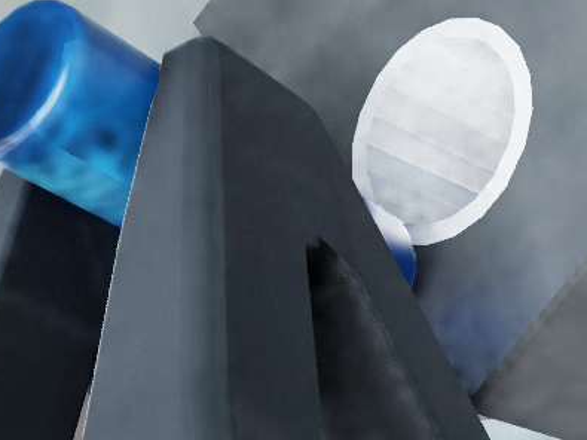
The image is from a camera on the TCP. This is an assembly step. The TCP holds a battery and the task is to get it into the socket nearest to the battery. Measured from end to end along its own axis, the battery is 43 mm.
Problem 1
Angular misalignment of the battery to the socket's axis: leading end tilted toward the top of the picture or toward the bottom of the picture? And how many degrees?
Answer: 6 degrees down
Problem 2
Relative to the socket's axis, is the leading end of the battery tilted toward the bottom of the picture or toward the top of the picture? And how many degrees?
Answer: 6 degrees down
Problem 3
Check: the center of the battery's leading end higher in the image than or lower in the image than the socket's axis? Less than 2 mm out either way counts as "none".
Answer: lower
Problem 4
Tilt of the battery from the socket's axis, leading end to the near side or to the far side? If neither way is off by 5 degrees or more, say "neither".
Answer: far side
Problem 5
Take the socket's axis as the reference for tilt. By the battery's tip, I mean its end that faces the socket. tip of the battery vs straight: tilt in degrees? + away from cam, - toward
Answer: +7°
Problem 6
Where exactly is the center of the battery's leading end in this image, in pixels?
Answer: (367, 279)
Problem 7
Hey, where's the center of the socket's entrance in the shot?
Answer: (437, 128)
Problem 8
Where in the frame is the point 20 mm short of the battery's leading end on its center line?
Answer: (223, 198)
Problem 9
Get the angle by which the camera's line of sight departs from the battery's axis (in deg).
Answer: 36
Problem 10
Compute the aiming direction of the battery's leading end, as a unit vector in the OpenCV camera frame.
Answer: [0.55, 0.48, 0.68]
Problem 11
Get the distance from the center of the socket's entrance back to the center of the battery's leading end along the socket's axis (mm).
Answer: 2.0
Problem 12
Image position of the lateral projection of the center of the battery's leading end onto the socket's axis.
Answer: (422, 121)
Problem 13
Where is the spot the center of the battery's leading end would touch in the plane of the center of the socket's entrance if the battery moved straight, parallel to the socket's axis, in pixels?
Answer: (383, 284)
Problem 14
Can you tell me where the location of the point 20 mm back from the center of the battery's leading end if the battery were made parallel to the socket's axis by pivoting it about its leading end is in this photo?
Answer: (190, 214)
